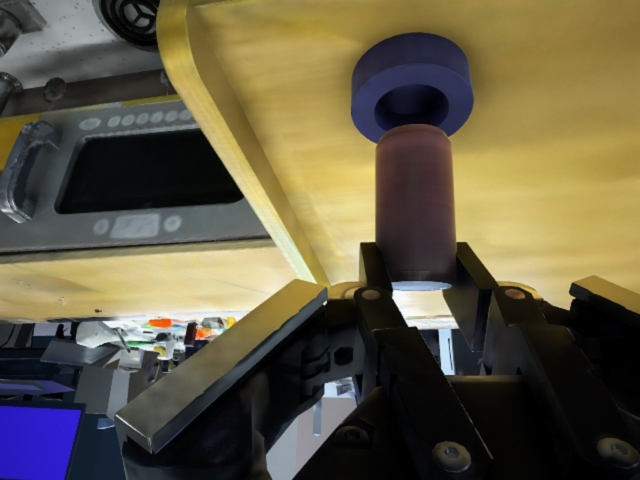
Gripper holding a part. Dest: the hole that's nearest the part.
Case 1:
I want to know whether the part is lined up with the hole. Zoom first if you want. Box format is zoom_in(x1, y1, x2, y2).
zoom_in(270, 0, 600, 330)
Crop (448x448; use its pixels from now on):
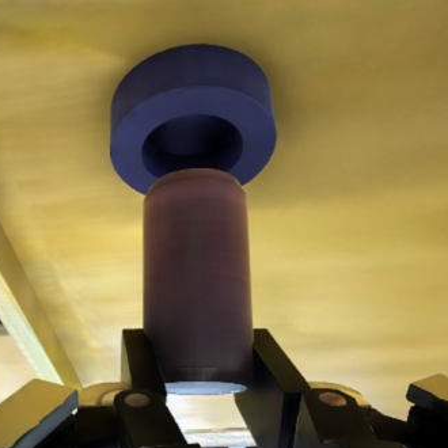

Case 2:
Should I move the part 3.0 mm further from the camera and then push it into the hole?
Not yet. Tilt the part's tail end 13° nearer to the camera, pivoting on its leading end. Then make that move, and slide it straight in.
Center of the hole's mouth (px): [191, 151]
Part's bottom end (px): [193, 189]
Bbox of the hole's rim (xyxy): [141, 114, 243, 184]
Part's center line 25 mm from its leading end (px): [195, 277]
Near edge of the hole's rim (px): [189, 114]
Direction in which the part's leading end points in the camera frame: [0.03, -0.97, 0.24]
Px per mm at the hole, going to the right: 3.6

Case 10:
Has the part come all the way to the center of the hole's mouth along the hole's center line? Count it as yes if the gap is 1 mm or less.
No
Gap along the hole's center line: 15.9 mm
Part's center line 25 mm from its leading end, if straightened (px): [198, 268]
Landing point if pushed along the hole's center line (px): [191, 144]
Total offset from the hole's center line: 3.0 mm
